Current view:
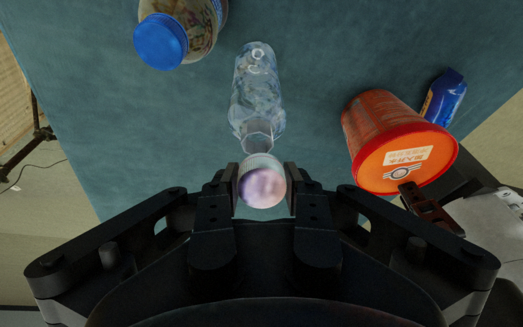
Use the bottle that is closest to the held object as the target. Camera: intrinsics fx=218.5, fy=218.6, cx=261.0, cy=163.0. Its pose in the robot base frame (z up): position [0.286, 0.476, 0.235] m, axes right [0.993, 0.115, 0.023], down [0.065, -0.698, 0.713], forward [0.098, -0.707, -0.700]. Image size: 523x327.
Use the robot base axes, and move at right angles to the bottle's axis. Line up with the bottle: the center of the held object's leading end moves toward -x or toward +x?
-x

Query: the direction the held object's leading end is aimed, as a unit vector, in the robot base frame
[0.05, -0.31, -0.95]

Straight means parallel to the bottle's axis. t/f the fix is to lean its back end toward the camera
false

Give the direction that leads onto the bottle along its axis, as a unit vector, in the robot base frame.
[0.00, 0.00, -1.00]

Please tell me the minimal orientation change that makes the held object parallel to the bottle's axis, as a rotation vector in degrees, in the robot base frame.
[18, 3, 0]

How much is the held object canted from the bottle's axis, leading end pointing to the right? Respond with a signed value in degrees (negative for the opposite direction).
1

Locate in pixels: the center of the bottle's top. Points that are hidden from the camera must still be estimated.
[257, 144]

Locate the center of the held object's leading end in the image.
[261, 173]

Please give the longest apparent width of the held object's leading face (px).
46 px

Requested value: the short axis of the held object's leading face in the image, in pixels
40 px

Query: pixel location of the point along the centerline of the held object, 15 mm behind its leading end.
[261, 185]

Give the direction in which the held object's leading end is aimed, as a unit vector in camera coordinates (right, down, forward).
[-0.01, -0.46, 0.89]

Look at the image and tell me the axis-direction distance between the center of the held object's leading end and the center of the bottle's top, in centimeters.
3.08 cm

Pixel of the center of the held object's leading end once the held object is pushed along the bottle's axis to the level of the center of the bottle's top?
[260, 144]

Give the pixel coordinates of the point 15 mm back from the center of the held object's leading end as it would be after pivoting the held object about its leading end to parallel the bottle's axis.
[261, 190]
